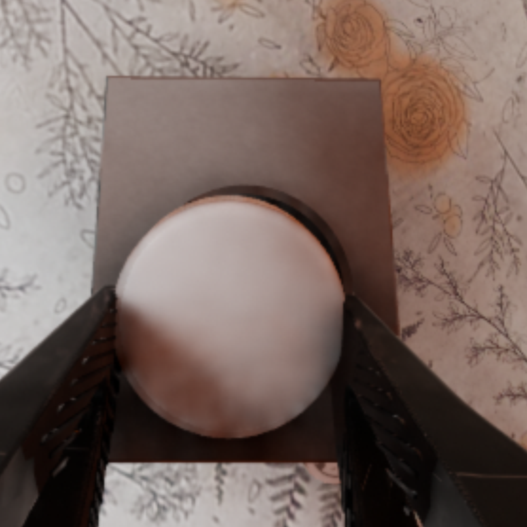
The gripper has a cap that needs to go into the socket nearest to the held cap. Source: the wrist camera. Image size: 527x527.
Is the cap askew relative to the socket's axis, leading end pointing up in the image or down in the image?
up

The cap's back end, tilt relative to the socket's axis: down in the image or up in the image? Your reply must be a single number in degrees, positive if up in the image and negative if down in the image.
-13

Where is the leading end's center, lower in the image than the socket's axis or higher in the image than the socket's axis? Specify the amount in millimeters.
2.3 mm lower
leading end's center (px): [228, 301]
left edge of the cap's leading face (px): [122, 301]
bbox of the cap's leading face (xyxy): [122, 195, 334, 409]
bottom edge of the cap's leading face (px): [228, 409]
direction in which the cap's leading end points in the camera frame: [-0.02, 0.05, 1.00]
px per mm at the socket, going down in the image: 5.3
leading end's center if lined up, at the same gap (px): [247, 288]
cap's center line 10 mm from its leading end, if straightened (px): [229, 299]
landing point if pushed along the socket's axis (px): [228, 302]
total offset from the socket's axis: 4.1 mm
